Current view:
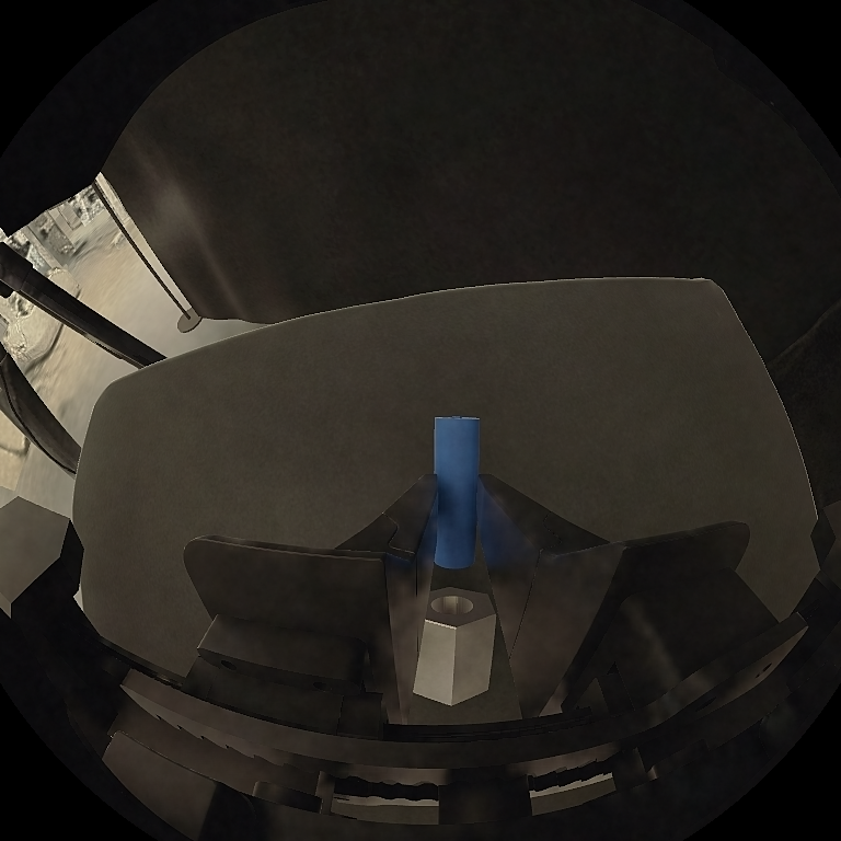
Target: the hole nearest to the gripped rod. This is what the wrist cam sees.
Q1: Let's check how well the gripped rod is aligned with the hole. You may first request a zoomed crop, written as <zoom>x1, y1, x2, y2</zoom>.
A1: <zoom>240, 410, 590, 760</zoom>
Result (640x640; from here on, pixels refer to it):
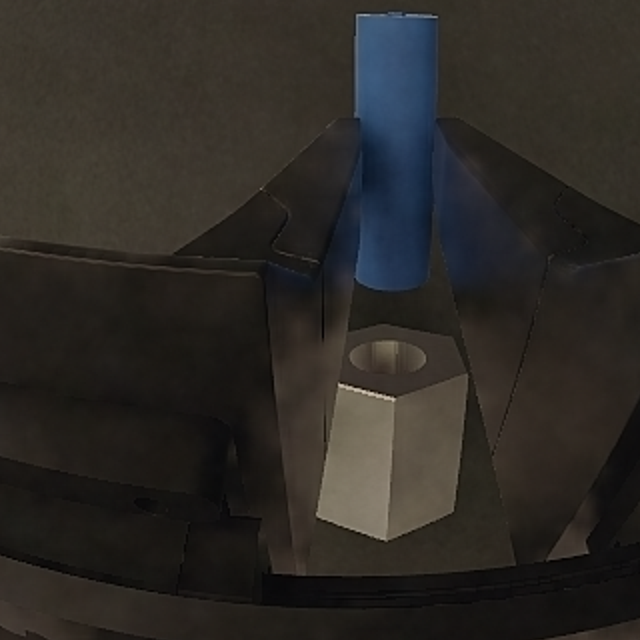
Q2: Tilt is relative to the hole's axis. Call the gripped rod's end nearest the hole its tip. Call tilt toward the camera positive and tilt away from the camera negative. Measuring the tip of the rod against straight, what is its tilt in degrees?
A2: -6°
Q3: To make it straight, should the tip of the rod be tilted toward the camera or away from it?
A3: The tip should be tilted 6° toward the camera.
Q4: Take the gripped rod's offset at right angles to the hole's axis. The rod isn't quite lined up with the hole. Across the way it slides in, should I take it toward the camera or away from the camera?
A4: away
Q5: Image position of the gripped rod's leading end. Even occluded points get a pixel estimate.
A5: (391, 279)
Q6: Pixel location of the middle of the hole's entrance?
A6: (388, 356)
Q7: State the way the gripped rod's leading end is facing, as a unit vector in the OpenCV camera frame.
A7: [0.00, 1.00, 0.05]
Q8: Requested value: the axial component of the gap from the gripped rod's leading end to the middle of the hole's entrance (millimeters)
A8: 22.0 mm
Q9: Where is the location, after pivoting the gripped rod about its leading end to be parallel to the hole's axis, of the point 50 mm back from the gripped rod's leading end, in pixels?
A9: (395, 17)
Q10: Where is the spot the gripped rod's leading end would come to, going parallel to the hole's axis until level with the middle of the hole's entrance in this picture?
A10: (388, 376)
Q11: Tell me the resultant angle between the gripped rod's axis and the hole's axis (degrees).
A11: 6 degrees
